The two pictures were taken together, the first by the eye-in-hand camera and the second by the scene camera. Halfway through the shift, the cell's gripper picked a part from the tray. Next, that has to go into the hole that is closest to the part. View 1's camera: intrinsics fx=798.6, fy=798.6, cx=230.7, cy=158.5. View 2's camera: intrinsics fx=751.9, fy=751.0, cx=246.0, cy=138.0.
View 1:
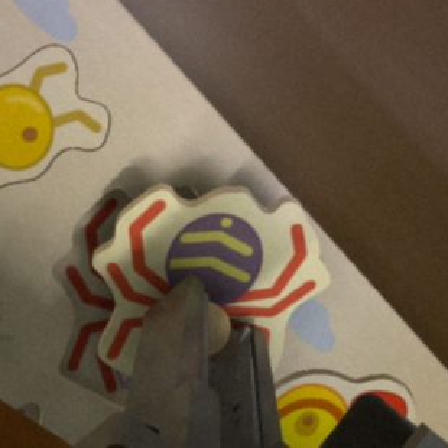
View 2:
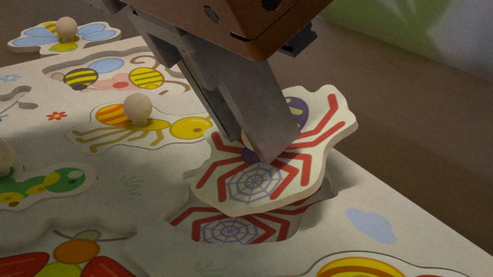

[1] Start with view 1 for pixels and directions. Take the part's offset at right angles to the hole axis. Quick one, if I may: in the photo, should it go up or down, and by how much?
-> Down, 6.8 mm

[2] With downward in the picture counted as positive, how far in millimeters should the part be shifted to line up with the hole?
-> +6.8 mm

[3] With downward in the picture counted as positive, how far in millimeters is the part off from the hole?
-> -6.8 mm

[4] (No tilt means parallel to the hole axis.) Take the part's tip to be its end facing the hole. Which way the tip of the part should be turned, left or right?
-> It should be turned to the left.

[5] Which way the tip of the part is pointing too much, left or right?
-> It points too much to the right.

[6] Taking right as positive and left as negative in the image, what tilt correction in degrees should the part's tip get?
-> -14°

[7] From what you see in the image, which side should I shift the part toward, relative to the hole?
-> The left

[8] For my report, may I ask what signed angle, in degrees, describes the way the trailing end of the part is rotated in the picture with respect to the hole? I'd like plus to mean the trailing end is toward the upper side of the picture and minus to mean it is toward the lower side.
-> -15°
